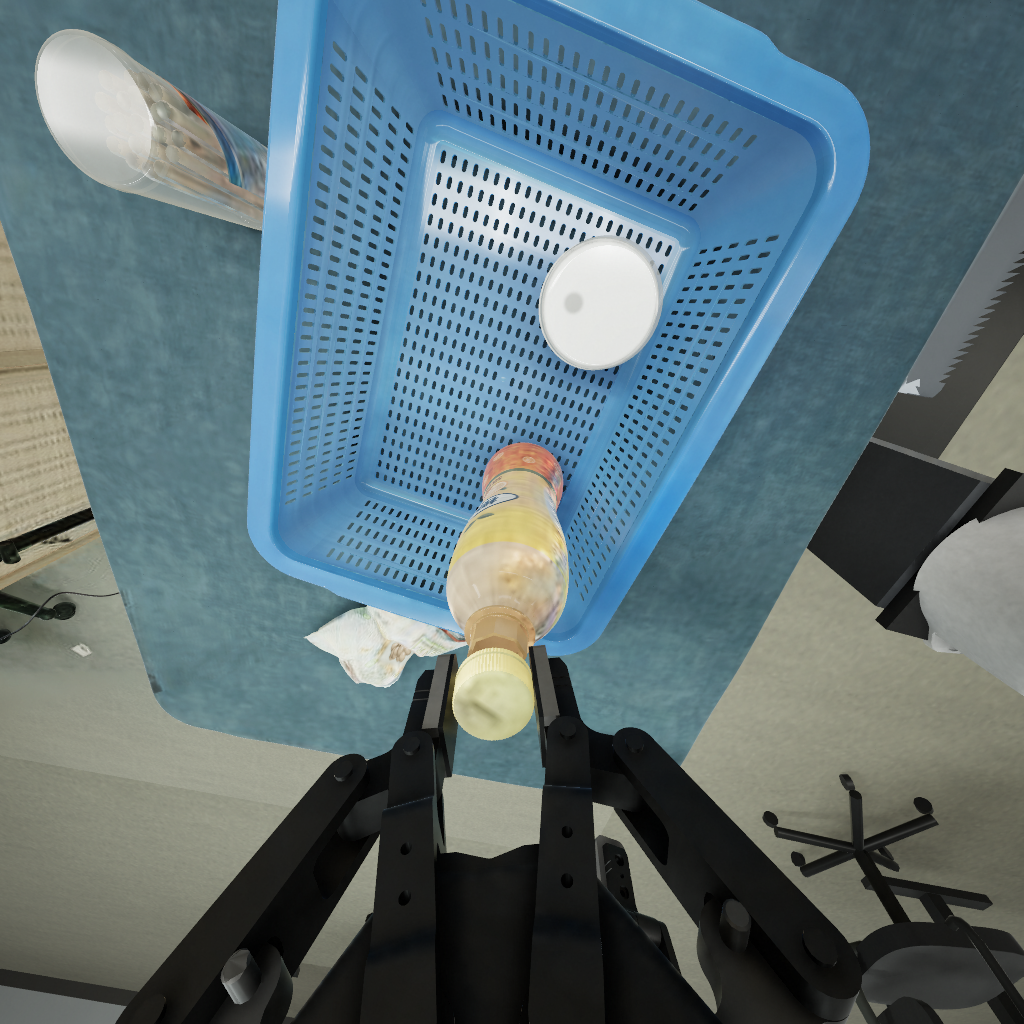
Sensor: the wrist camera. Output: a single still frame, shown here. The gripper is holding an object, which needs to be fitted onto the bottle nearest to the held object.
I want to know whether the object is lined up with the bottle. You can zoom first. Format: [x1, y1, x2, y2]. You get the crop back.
[410, 610, 560, 760]
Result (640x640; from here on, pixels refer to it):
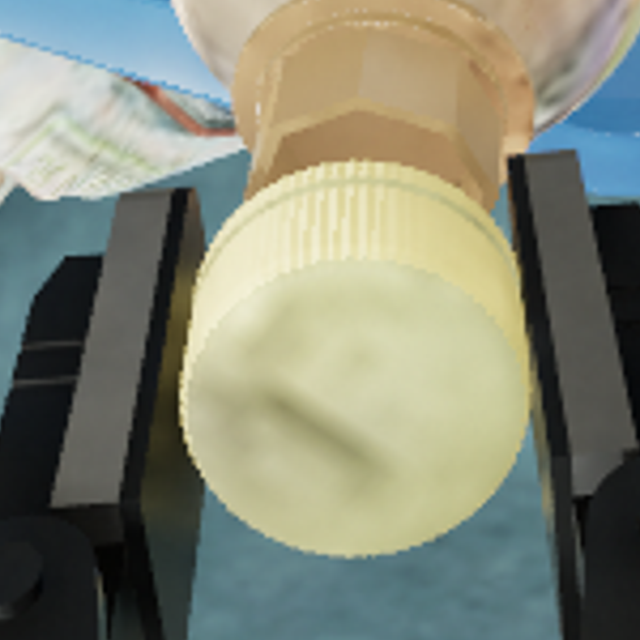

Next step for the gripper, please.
Swing the object's back end 4 degrees to the left and 14 degrees away from the viewer, pivoting on its leading end. Move the object 1.8 mm toward the viewer. Then push it straight on.

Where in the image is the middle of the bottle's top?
(369, 196)

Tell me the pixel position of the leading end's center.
(359, 309)

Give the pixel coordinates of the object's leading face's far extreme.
(343, 455)

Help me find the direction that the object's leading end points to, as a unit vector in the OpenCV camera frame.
[-0.04, -0.20, 0.98]

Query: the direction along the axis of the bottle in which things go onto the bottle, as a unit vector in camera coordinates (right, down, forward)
[0.06, -0.43, 0.90]

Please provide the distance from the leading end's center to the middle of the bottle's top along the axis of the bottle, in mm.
12.0 mm

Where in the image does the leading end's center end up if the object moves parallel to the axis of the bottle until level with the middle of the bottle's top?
(372, 210)
